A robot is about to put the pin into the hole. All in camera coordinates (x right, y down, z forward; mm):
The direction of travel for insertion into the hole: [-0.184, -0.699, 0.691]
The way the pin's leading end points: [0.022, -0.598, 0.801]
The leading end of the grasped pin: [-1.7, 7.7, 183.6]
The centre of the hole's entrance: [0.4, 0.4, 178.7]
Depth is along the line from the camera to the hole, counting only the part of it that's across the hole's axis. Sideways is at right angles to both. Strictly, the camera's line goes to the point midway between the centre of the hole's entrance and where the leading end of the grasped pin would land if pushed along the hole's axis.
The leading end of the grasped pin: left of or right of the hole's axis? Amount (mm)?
Left, 3.8 mm
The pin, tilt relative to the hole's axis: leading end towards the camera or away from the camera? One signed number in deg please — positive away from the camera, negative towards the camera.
+11
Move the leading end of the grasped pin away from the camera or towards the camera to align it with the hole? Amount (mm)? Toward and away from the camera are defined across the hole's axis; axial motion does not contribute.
Towards, 8.0 mm
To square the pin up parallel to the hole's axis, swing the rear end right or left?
Right
